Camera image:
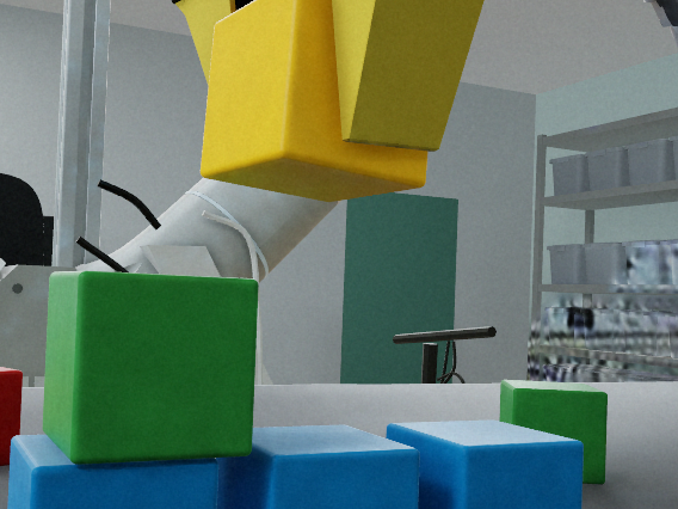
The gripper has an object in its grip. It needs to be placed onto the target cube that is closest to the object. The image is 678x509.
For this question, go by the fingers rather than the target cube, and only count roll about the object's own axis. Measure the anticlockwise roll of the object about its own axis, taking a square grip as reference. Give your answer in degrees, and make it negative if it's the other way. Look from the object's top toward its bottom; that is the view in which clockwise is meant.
-6.7
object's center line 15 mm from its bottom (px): (316, 101)
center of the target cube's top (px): (314, 437)
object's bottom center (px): (309, 182)
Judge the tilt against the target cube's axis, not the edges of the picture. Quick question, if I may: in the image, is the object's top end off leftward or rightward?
It is off 2.6° rightward.
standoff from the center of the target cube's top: 47.7 mm
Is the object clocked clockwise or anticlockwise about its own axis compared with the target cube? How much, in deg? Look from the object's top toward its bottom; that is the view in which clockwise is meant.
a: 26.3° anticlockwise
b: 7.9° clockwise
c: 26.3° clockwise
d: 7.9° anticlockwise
d
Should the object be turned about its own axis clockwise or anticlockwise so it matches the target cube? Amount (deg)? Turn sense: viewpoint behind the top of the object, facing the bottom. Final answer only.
7.9° clockwise
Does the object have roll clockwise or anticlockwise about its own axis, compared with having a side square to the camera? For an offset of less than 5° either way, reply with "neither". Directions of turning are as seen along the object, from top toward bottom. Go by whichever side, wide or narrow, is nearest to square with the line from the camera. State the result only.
anticlockwise
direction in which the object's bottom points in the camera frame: [-0.09, 0.99, -0.08]
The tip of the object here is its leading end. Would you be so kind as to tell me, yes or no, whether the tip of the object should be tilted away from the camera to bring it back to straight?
Yes
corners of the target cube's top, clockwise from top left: (214, 427), (346, 423), (423, 449), (272, 456)
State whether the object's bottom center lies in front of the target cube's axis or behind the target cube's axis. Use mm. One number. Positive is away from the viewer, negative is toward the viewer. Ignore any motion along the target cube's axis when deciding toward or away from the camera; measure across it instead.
-12.9
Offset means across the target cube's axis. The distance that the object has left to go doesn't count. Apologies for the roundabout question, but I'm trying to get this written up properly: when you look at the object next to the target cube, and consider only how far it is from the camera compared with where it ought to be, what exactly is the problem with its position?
It's too close to the camera
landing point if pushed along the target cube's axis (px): (298, 449)
